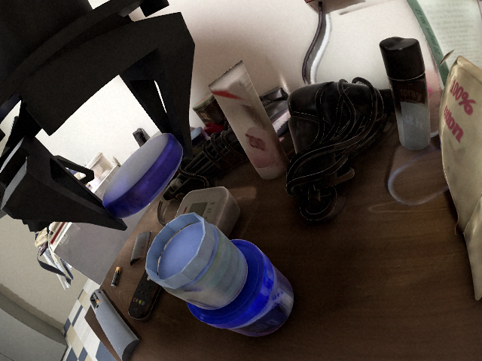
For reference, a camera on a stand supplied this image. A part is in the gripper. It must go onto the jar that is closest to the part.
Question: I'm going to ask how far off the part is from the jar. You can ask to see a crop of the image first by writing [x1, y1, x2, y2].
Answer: [50, 140, 250, 340]
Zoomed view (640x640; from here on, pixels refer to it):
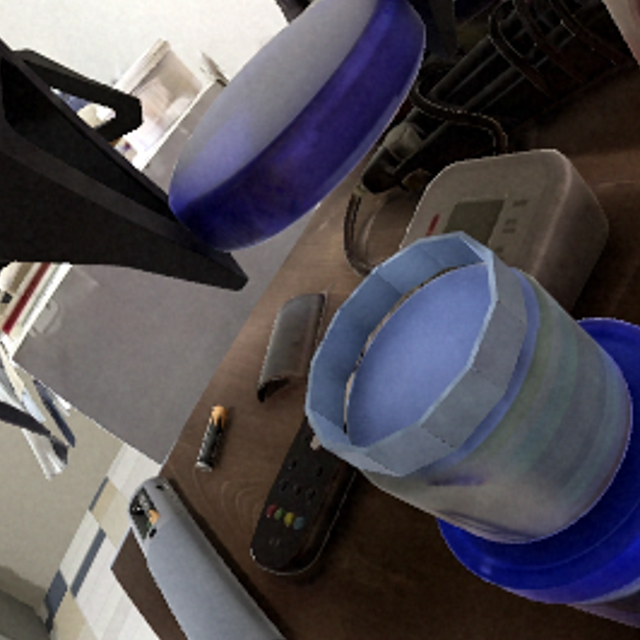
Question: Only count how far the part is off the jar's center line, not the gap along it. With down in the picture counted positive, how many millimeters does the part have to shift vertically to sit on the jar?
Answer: 19.2 mm
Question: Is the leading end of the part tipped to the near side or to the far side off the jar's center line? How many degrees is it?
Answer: Far side, 4°
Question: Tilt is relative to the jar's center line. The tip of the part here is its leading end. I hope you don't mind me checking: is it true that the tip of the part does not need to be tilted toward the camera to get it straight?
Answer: No
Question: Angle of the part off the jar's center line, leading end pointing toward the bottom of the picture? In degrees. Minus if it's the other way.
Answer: -1
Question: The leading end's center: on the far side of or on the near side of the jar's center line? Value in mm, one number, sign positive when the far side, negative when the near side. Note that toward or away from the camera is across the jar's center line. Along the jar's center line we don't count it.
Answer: 8.6
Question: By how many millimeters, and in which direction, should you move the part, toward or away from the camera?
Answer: 8.6 mm toward the camera
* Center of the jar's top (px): (393, 335)
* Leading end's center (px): (312, 132)
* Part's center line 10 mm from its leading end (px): (277, 96)
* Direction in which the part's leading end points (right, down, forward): [0.48, 0.66, 0.58]
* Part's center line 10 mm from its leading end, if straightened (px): (276, 95)
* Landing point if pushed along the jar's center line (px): (435, 252)
